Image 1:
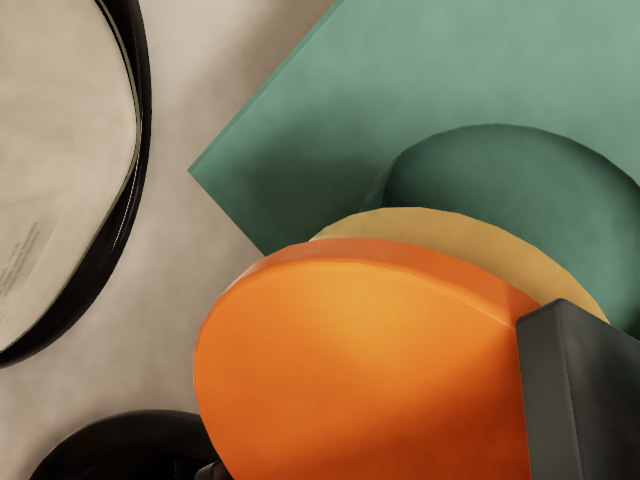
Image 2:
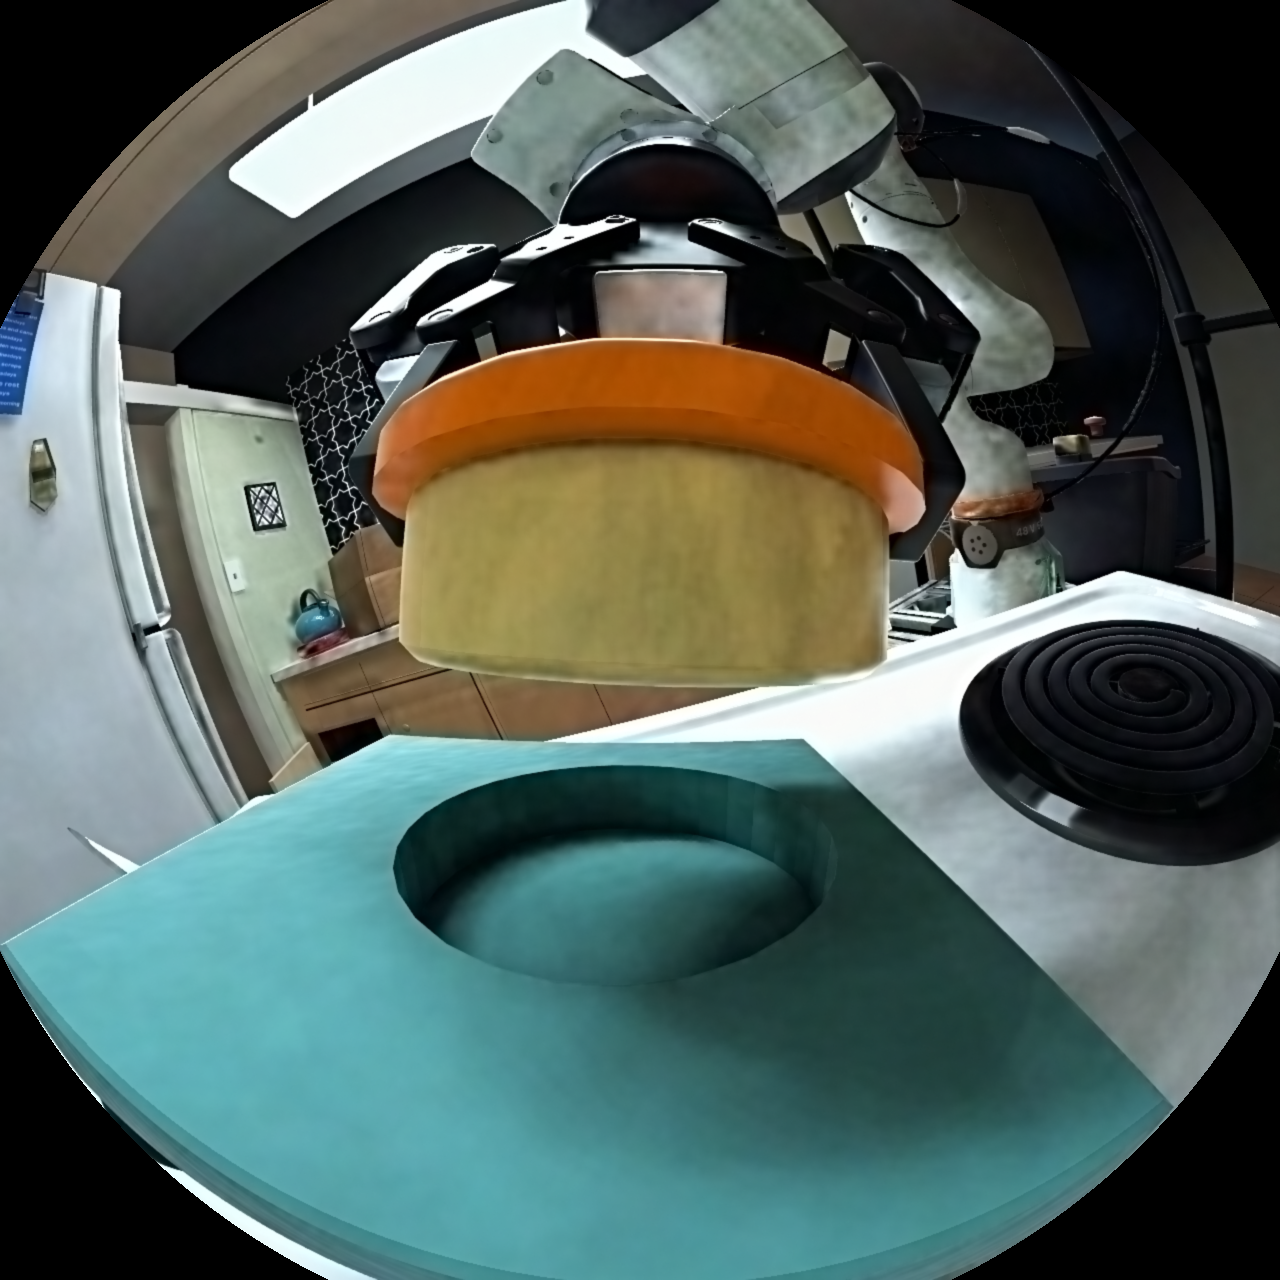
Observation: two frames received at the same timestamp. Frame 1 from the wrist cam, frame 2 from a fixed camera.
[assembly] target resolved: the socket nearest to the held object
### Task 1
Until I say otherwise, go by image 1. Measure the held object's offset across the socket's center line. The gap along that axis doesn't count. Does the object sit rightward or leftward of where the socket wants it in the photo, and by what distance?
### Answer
Leftward, 3 mm

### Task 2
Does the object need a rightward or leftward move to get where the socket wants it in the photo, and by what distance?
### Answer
Rightward, 3 mm

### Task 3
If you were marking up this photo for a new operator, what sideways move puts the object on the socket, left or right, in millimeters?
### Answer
Right, 3 mm

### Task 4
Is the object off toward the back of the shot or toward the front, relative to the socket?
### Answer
Toward the back

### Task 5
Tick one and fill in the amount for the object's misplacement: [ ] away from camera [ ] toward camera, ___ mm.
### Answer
Away from camera, 4 mm

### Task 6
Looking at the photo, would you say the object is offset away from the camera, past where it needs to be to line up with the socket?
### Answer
Yes

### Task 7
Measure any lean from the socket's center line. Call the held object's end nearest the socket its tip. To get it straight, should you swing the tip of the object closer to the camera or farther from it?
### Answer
farther
